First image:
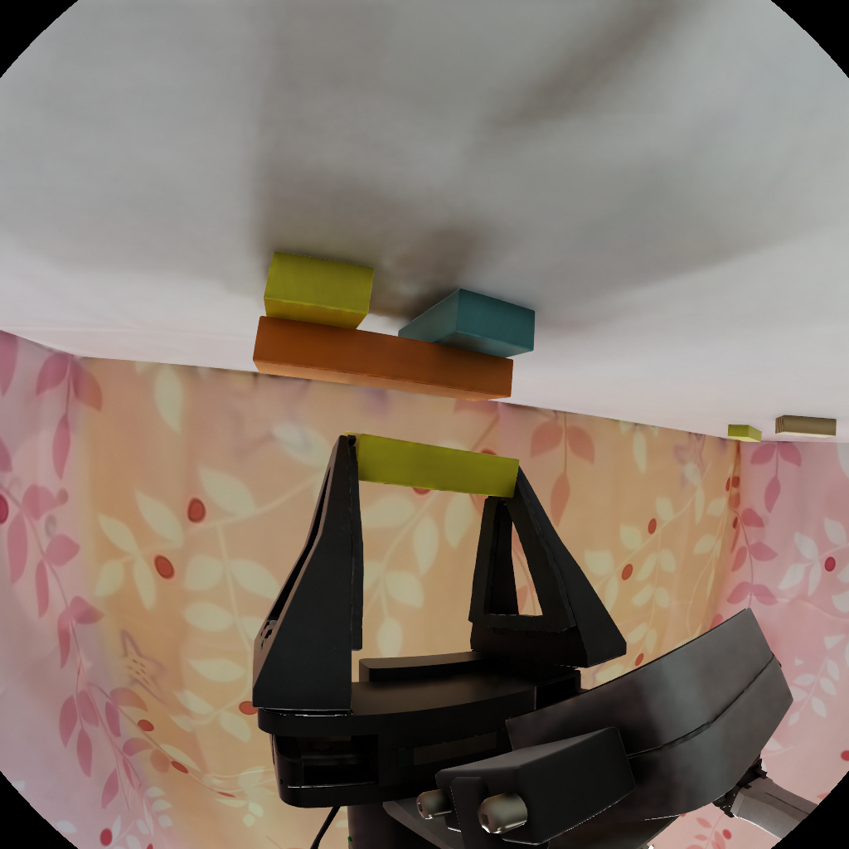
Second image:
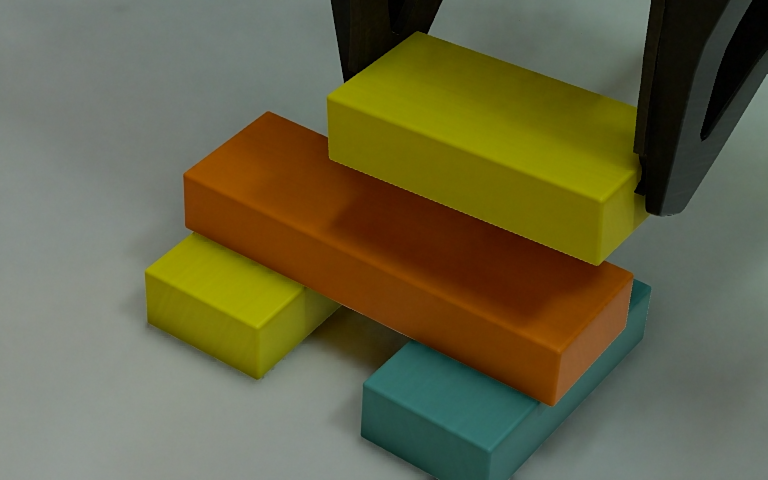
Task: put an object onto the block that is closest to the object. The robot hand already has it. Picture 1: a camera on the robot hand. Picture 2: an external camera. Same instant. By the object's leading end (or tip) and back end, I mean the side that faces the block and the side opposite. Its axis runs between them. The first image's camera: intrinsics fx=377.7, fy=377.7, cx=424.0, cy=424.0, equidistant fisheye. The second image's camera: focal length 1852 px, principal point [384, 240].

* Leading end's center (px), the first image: [431, 445]
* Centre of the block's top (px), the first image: [382, 383]
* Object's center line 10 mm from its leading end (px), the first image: [426, 472]
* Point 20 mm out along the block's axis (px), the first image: [376, 440]
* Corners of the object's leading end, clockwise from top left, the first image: [344, 430], [361, 433], [520, 459], [479, 453]
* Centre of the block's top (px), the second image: [402, 221]
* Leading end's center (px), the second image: [501, 174]
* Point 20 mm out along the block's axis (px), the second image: [407, 139]
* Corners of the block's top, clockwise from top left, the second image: [181, 174], [269, 108], [635, 271], [558, 353]
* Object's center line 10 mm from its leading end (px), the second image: [502, 128]
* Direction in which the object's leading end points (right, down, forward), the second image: [0.02, 0.80, 0.60]
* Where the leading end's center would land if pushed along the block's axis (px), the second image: [493, 256]
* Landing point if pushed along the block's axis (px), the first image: [436, 390]
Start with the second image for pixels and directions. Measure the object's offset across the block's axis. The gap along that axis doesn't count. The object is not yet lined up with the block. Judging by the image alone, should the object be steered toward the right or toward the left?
Toward the left
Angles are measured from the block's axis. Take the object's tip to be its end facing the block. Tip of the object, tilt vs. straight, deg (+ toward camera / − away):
2°
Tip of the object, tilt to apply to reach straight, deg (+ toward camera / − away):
-2°
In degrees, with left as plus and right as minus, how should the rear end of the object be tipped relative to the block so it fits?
-3°
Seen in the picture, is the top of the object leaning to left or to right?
left
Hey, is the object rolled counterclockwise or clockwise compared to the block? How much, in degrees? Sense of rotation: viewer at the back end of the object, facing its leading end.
Clockwise, 1°
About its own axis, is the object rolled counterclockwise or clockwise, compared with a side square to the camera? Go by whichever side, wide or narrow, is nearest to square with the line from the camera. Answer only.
Clockwise
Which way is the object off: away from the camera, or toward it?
toward
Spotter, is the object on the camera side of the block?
Yes
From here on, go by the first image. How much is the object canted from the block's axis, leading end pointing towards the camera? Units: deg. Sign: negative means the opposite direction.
-1
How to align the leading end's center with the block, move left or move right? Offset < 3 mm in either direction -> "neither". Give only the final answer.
Left
